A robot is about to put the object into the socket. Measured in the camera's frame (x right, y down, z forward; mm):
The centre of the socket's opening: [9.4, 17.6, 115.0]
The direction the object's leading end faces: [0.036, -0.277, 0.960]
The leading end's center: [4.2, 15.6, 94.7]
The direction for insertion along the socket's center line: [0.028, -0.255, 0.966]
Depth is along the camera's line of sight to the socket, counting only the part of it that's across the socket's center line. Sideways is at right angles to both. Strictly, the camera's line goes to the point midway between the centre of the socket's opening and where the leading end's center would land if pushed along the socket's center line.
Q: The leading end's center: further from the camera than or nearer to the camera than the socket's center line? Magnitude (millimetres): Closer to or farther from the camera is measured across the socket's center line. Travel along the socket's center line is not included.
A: Nearer, 8 mm
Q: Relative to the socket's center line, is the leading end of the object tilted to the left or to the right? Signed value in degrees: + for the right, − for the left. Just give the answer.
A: 0.6
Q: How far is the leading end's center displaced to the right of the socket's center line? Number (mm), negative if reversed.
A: -4
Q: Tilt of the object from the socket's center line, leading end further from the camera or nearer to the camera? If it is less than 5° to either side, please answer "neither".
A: neither
